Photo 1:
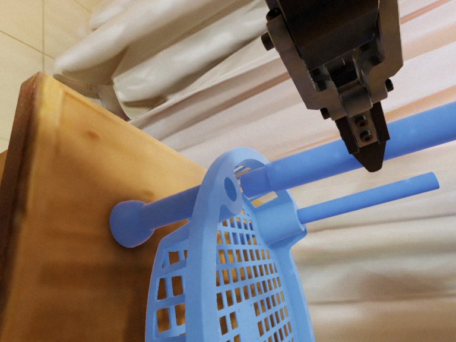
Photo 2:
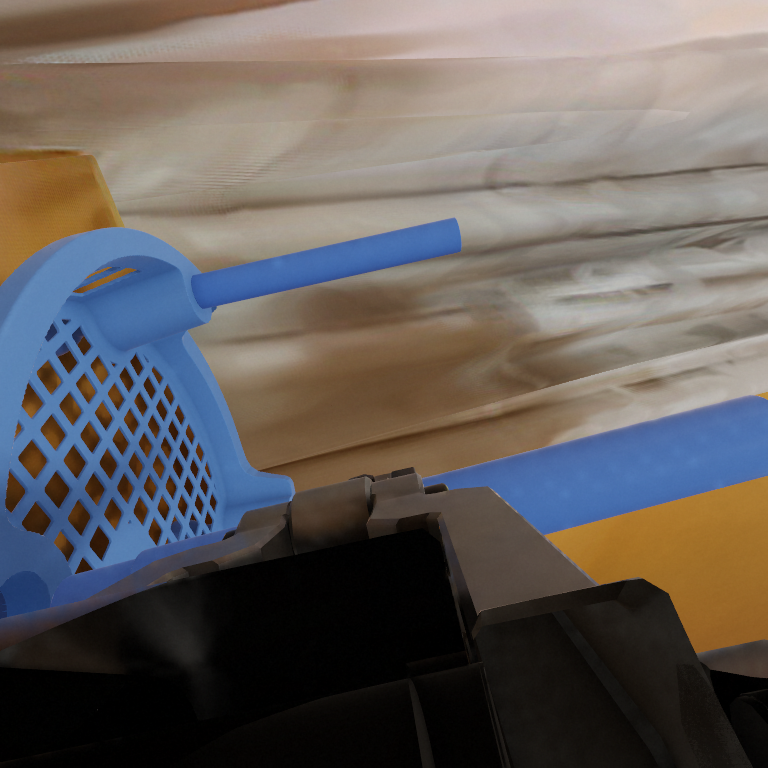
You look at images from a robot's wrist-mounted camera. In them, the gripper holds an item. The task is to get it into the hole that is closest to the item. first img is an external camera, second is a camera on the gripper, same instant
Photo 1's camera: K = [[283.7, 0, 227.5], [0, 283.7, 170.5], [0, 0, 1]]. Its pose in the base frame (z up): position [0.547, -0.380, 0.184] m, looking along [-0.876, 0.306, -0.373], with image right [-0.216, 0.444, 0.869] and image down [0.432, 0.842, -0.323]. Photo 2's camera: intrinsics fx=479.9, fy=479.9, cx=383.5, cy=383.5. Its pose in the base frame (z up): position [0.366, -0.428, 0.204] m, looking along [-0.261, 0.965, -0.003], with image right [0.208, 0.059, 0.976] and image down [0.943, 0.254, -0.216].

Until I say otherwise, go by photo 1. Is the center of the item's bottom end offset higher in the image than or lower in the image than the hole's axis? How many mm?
lower, 1.3 mm

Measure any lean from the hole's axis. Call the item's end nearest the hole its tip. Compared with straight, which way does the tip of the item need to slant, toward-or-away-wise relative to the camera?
Away from the camera

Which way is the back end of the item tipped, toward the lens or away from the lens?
Away from the lens

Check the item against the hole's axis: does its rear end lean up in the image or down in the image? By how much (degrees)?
down, 1°

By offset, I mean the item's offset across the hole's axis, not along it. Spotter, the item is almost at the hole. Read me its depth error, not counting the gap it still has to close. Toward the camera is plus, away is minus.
+2.9 mm

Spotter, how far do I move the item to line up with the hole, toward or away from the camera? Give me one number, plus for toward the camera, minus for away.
-2.9 mm
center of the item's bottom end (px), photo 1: [244, 186]
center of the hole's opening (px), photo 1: [230, 189]
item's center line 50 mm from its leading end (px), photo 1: [314, 164]
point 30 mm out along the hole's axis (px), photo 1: [268, 176]
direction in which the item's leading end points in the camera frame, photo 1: [-0.89, 0.30, 0.33]
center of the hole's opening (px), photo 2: [23, 610]
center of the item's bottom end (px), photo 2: [71, 613]
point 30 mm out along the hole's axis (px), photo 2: [139, 584]
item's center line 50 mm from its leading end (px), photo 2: [268, 562]
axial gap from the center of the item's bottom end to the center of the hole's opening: 12.2 mm
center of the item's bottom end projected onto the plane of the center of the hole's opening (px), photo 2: [23, 624]
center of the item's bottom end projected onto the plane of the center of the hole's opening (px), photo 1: [229, 191]
